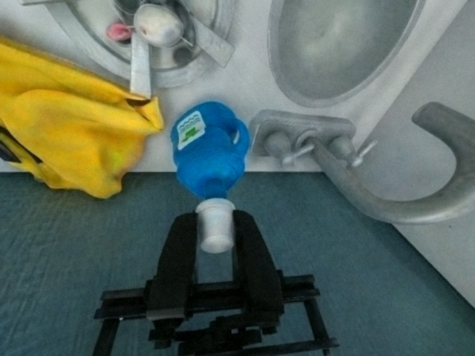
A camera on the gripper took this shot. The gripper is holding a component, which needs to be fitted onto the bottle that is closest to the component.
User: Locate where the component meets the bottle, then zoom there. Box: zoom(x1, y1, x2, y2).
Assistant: zoom(160, 160, 260, 260)
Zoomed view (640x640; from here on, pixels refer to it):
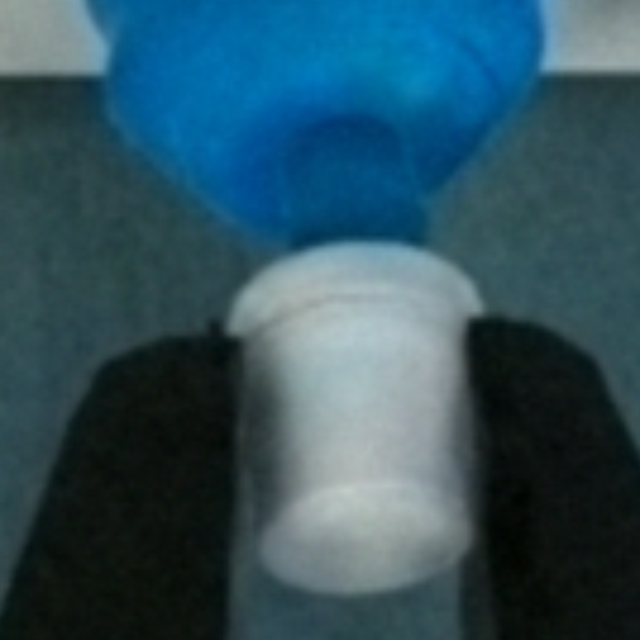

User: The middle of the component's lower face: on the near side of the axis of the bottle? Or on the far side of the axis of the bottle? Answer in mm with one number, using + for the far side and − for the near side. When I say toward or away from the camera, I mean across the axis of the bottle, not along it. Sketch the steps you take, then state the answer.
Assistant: Leading end at (357, 319), bottle at (360, 240)
Gap along the axis ≈ 12.5 mm
Pushed straight on, it lands at (340, 228)
Its miss has a component of 16.2 px to the near side
Scale that way ≈ 6.08 px/mm
Offset = 16.2 / 6.08 = 2.7 mm
Answer: -2.7

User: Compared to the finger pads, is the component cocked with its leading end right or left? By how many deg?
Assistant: left, 1°

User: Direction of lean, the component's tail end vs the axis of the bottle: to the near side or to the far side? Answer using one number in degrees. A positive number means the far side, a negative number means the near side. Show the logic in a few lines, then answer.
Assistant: If it were straight, the component would be seen about 53° from end-on
It's seen about 53° from end-on
Its tail end leans 53 - 53 = 0°
Answer: 0

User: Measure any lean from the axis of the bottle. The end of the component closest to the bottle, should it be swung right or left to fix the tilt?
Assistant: It should be swung left.

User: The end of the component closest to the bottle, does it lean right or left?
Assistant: It leans right.

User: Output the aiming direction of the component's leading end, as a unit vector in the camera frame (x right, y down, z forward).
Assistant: [-0.12, -0.68, 0.72]
